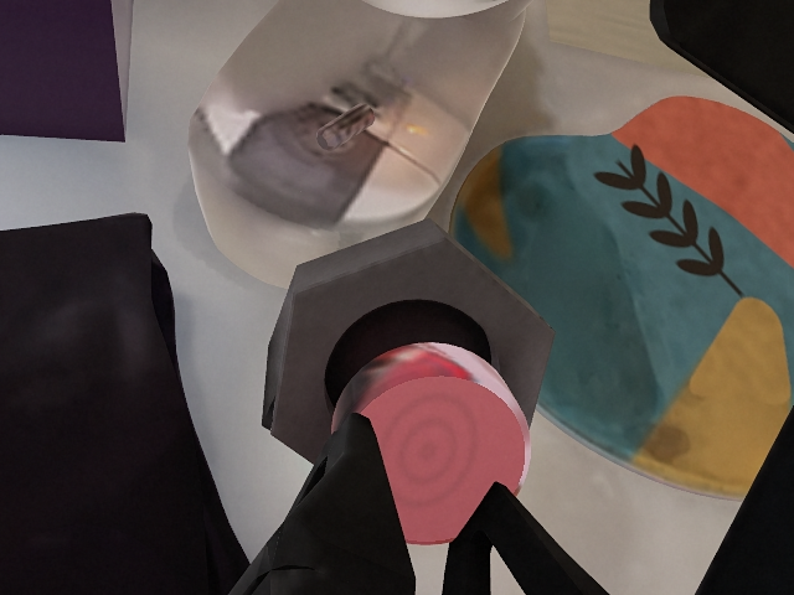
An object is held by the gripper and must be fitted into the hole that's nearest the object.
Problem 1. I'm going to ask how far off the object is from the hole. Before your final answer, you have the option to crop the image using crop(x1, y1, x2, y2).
crop(270, 285, 580, 595)
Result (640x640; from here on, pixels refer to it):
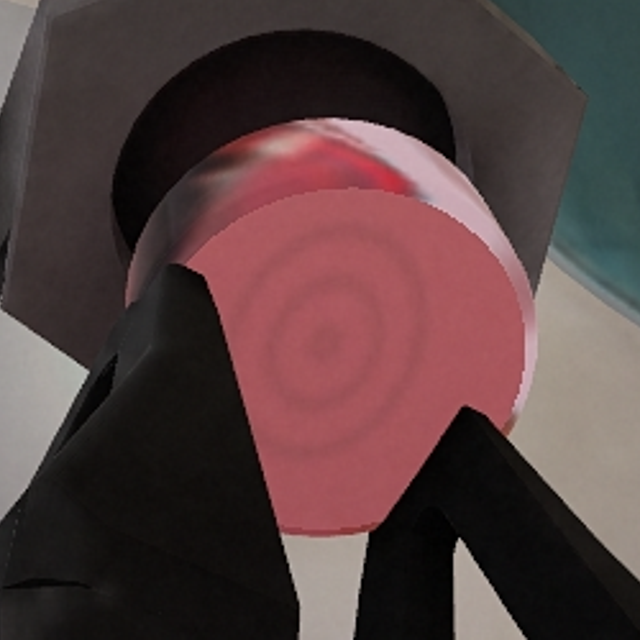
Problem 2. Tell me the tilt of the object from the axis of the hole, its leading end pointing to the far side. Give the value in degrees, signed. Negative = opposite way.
0
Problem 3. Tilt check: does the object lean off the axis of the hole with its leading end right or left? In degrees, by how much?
0°
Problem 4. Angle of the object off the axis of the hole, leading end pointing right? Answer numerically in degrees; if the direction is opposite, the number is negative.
0
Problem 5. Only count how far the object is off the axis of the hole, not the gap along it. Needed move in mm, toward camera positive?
6.4 mm
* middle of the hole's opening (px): (294, 204)
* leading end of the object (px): (316, 291)
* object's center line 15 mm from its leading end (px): (334, 351)
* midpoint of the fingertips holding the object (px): (293, 357)
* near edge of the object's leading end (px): (264, 123)
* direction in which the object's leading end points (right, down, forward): [-0.10, -0.29, 0.95]
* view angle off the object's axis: 28°
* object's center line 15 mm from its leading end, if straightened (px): (334, 351)
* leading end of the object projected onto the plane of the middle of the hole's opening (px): (303, 248)
